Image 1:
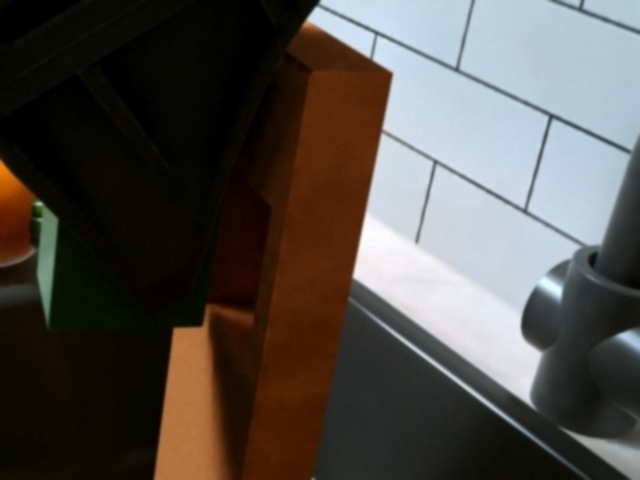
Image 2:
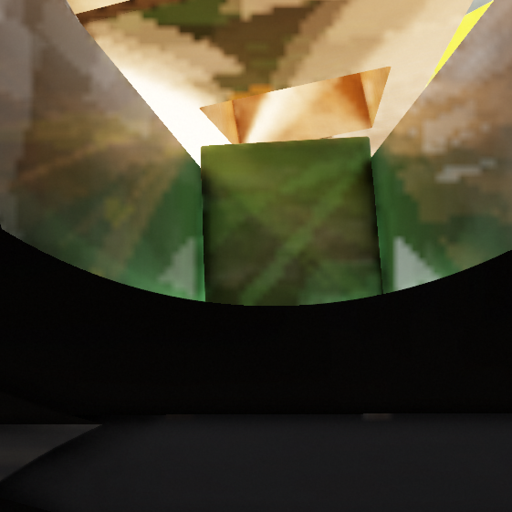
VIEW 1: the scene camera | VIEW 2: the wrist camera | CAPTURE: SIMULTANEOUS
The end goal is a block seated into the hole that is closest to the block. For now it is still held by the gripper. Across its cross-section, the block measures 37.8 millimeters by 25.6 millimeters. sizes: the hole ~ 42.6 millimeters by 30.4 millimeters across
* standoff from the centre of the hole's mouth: 8.1 mm
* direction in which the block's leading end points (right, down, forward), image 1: [0.93, 0.01, 0.37]
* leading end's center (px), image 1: x=202, y=238

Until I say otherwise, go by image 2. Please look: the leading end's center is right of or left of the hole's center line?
left

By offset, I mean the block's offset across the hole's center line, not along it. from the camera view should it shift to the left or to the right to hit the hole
to the right
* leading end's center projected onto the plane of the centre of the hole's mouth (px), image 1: x=231, y=237

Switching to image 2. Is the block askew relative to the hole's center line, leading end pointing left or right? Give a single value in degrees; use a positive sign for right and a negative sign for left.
+7
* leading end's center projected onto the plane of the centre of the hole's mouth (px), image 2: x=274, y=119
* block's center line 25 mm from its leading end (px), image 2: x=290, y=300

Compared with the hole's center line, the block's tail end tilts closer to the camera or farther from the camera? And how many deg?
0°
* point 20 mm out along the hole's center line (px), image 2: x=319, y=221
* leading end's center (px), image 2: x=282, y=160
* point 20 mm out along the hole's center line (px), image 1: x=162, y=263

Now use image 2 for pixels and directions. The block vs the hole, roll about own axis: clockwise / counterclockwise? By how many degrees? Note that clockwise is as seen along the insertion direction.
clockwise, 6°
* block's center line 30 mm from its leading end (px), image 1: x=83, y=237
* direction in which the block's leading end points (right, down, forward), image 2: [-0.04, -0.98, 0.17]
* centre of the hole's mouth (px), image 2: x=299, y=119
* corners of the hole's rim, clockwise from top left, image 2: x=198, y=107, x=391, y=65, x=372, y=127, x=241, y=154
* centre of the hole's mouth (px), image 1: x=235, y=259

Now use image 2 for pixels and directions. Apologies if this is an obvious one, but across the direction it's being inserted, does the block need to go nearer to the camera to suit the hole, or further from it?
further

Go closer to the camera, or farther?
Farther.
